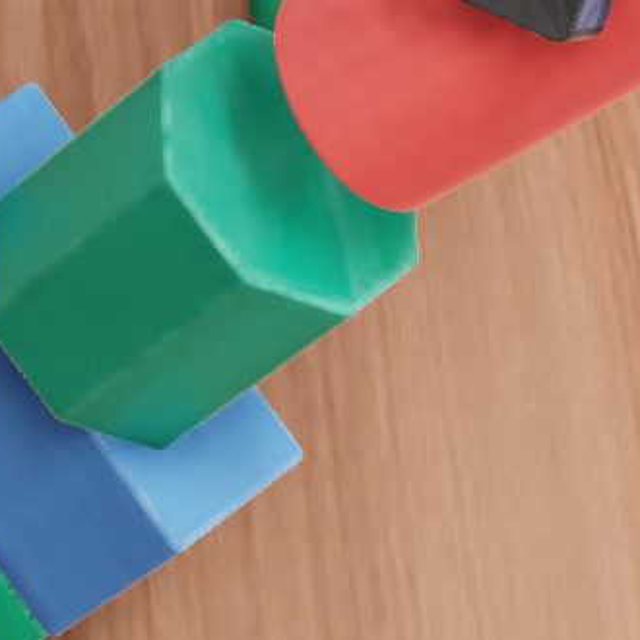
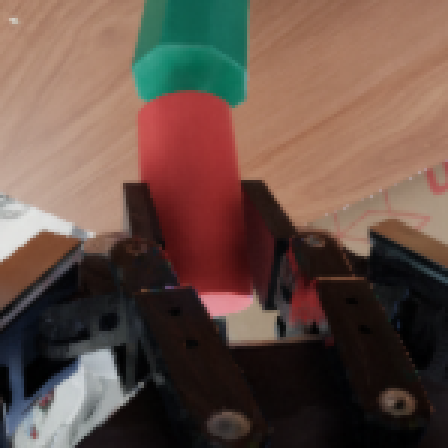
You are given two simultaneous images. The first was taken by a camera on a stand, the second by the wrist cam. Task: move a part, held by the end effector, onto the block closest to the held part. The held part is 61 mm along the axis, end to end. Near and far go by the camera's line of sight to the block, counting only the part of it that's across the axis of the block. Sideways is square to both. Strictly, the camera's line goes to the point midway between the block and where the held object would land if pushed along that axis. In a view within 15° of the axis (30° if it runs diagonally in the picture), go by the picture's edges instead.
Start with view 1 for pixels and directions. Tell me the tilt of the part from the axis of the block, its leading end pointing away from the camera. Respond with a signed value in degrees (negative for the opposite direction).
-9
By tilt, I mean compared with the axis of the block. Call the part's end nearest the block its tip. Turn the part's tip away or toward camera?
away
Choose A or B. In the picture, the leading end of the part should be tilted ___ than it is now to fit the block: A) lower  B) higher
A
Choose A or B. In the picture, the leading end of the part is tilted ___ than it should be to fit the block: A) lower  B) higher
B
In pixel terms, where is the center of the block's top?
[294, 163]
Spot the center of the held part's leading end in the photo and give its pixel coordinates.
[356, 98]
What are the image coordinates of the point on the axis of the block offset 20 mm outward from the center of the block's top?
[396, 84]
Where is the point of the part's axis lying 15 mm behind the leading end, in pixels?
[453, 43]
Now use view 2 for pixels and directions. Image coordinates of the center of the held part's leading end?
[184, 116]
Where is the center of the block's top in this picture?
[189, 85]
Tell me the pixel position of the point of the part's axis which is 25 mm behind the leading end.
[190, 188]
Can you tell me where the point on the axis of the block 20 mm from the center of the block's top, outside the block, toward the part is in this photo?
[184, 133]
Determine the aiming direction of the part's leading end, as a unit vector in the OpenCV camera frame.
[0.00, -0.88, 0.47]
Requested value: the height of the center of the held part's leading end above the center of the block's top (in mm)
14.3
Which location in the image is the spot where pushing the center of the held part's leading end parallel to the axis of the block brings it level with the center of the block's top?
[187, 82]
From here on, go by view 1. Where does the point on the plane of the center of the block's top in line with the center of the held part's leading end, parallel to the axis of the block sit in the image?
[284, 154]
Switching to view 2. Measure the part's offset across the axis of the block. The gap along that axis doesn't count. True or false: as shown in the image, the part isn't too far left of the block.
False
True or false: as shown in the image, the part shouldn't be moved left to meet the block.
True
